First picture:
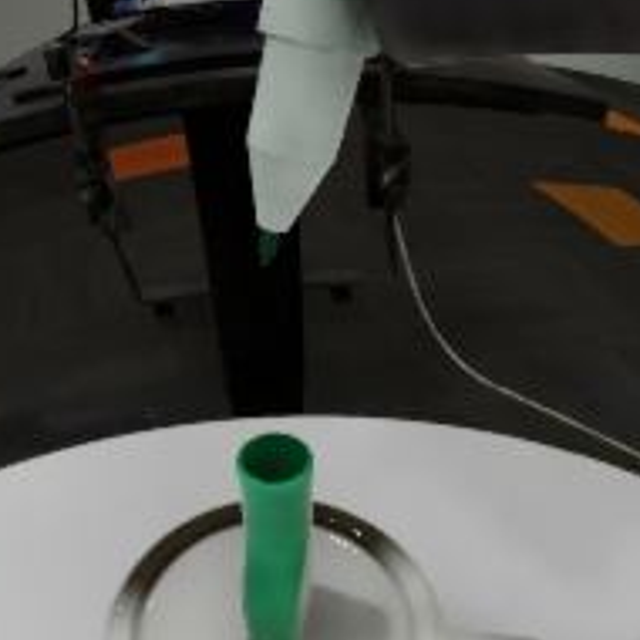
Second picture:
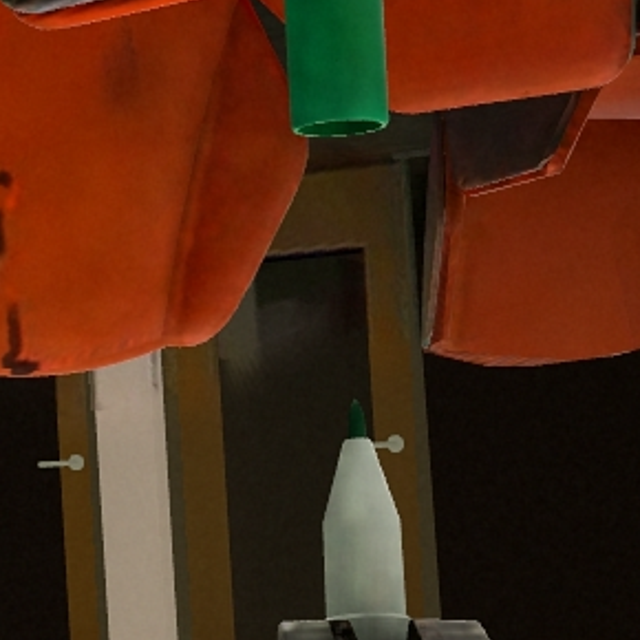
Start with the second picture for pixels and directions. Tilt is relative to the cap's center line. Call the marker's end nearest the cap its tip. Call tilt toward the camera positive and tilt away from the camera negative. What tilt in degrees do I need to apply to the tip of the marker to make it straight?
+15°
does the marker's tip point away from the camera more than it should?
yes
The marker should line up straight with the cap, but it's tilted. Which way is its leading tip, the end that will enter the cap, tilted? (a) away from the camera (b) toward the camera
a
